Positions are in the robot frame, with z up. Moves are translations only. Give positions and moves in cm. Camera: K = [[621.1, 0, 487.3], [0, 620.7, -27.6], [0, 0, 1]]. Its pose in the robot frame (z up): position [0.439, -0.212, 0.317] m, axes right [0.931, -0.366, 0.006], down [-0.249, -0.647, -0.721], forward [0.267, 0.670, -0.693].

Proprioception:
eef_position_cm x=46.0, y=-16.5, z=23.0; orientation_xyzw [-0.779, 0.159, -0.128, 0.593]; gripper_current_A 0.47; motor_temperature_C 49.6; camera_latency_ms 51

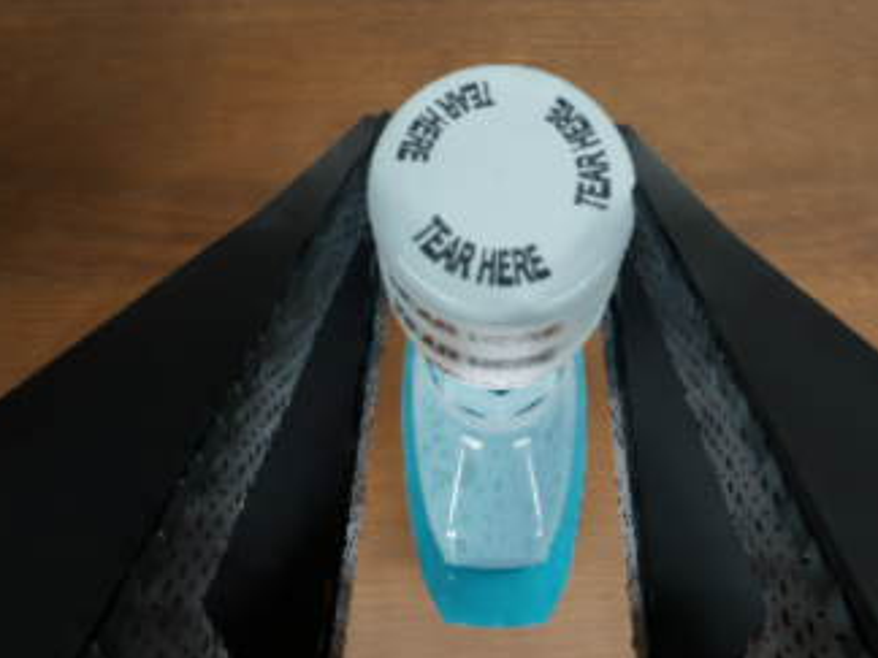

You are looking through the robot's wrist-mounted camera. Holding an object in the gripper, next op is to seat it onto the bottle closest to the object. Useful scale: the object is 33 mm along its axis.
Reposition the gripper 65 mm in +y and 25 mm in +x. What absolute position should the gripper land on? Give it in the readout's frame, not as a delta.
x=48.5, y=-10.0, z=23.0
